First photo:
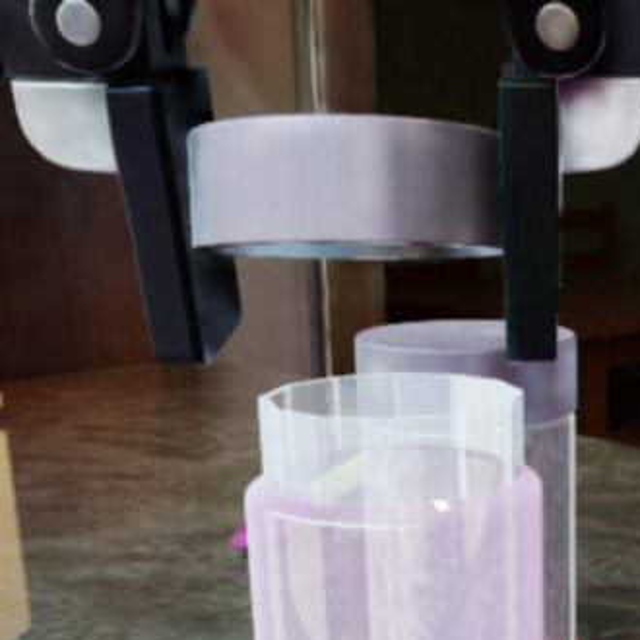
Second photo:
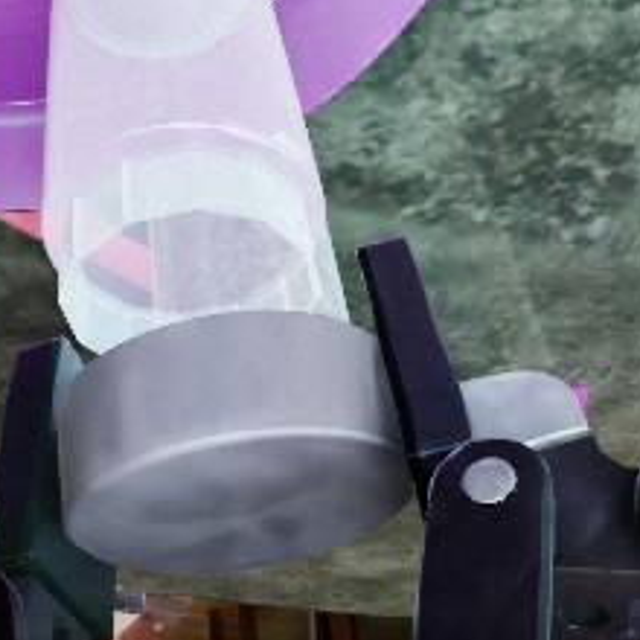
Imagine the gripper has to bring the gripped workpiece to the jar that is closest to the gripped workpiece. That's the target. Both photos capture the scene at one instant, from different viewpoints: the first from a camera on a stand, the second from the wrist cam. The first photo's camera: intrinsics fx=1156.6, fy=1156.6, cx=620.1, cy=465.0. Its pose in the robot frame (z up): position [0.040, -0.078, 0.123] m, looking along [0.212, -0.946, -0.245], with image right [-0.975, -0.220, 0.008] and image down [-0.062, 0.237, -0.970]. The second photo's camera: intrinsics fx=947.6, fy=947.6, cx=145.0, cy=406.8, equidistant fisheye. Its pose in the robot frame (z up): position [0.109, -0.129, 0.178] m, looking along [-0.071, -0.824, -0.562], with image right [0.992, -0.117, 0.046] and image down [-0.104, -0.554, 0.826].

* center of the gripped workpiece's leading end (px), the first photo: (359, 251)
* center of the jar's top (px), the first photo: (393, 393)
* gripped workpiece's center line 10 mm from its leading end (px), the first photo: (356, 177)
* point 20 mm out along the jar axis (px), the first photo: (387, 251)
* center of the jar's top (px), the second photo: (192, 298)
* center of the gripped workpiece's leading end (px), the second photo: (227, 405)
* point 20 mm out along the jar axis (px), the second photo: (204, 417)
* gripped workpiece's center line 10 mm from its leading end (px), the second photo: (239, 478)
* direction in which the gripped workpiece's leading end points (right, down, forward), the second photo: [-0.10, -0.88, 0.47]
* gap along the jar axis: 20 mm
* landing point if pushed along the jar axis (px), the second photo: (213, 285)
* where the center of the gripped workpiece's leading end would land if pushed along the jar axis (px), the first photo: (365, 395)
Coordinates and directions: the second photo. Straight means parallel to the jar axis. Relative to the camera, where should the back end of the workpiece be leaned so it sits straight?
Toward the camera
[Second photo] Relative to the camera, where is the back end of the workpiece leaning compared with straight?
Away from the camera
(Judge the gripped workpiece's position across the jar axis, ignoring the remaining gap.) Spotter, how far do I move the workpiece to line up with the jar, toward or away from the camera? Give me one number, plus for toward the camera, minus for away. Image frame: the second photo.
-2 mm
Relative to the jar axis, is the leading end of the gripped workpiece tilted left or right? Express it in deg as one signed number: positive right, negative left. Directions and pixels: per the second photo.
-2
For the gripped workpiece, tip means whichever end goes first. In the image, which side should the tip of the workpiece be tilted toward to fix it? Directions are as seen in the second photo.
Right
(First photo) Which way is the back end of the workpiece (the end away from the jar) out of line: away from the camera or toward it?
Away from the camera
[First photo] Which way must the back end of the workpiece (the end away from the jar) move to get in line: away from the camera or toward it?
Toward it
